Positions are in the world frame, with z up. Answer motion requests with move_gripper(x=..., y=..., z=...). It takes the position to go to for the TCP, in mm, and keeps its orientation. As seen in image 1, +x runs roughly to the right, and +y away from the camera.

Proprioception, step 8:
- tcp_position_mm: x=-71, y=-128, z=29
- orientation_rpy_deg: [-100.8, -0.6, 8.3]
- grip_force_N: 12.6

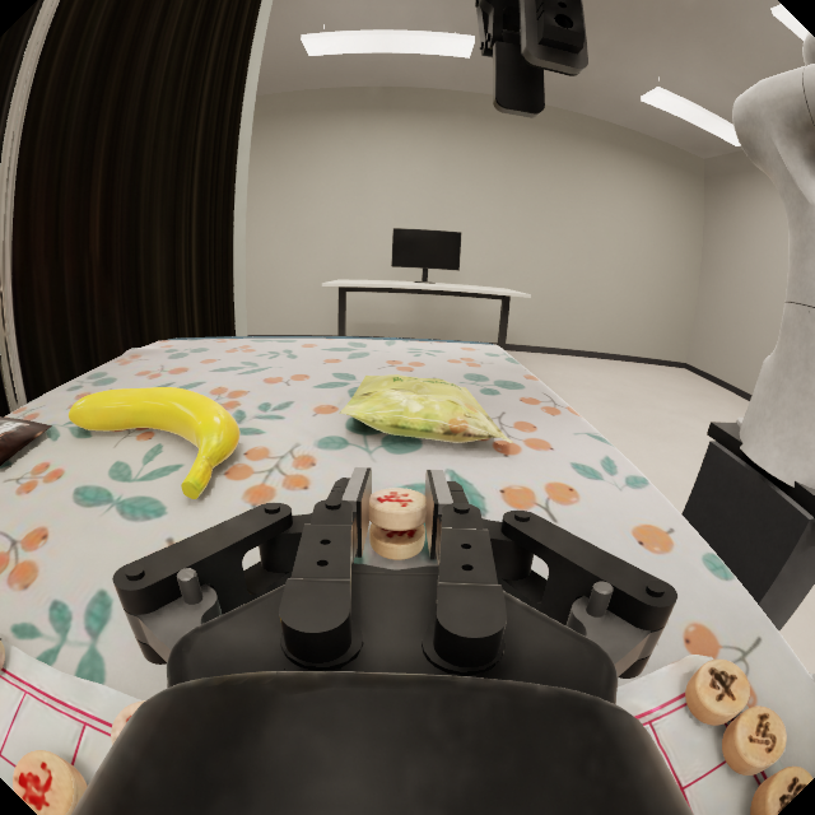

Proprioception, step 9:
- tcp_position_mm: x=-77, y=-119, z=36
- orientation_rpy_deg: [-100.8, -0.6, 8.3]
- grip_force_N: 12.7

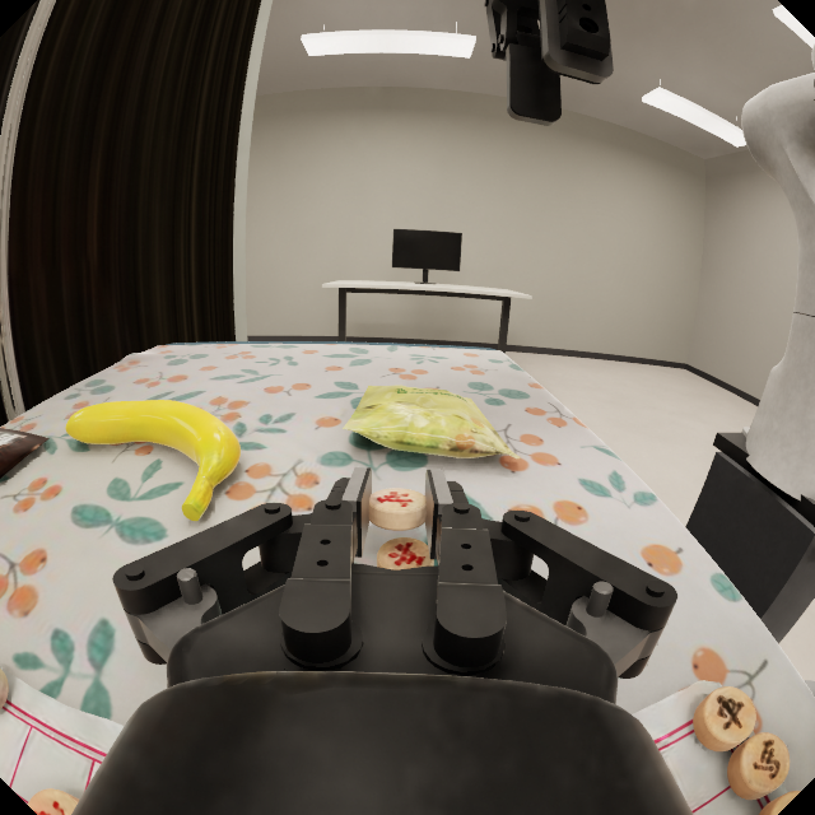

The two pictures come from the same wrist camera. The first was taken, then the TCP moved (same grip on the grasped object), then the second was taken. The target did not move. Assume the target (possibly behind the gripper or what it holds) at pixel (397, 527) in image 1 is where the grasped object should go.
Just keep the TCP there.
move_gripper(x=-77, y=-119, z=36)
